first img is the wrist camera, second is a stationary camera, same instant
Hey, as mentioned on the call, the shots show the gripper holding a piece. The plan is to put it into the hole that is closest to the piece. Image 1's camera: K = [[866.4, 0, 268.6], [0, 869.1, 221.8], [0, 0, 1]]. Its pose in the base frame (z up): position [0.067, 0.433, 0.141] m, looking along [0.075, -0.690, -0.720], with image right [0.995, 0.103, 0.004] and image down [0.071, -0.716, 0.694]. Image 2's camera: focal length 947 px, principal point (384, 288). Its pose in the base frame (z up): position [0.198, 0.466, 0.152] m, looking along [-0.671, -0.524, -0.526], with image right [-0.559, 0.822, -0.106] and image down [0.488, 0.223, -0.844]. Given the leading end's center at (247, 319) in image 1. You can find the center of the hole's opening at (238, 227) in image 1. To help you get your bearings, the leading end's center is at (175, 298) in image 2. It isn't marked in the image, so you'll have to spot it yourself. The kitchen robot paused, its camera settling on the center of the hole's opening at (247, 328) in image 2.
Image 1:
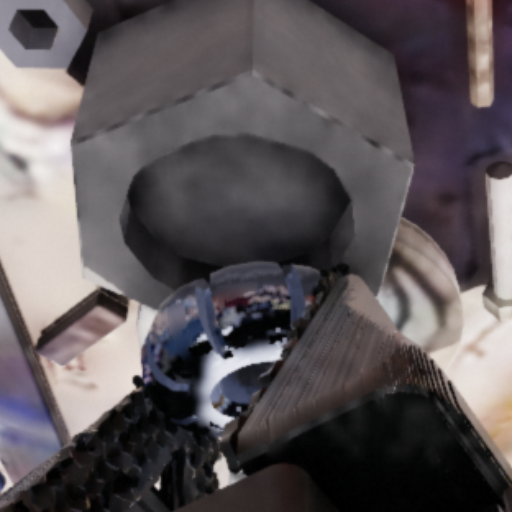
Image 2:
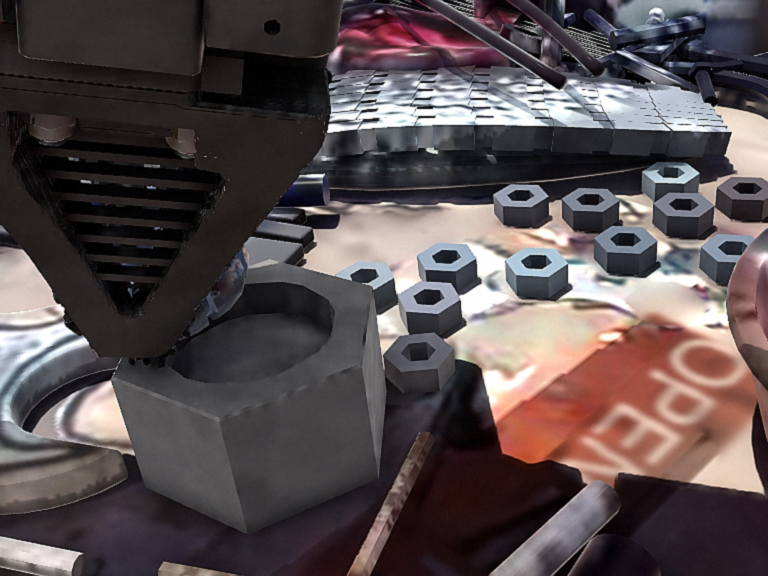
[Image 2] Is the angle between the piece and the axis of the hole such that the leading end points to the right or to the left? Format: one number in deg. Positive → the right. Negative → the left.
9.4
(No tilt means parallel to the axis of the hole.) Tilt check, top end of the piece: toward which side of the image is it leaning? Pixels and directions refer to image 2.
Left
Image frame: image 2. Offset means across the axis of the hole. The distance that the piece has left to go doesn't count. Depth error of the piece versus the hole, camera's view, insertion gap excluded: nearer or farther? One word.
farther
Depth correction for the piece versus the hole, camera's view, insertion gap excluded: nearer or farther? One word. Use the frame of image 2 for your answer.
nearer
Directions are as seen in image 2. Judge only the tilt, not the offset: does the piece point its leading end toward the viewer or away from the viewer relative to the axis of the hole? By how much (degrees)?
away, 4.8 degrees
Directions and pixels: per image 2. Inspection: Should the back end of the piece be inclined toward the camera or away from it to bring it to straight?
The back end should be inclined 4.8° away from the camera.
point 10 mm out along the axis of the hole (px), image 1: (237, 269)
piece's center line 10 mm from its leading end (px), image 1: (256, 364)
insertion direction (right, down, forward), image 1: [0.00, -0.69, 0.72]
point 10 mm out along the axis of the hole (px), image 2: (239, 292)
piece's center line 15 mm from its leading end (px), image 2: (150, 249)
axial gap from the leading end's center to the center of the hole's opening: 5 mm
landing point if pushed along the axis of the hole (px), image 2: (180, 316)
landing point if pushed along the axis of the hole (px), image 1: (247, 298)
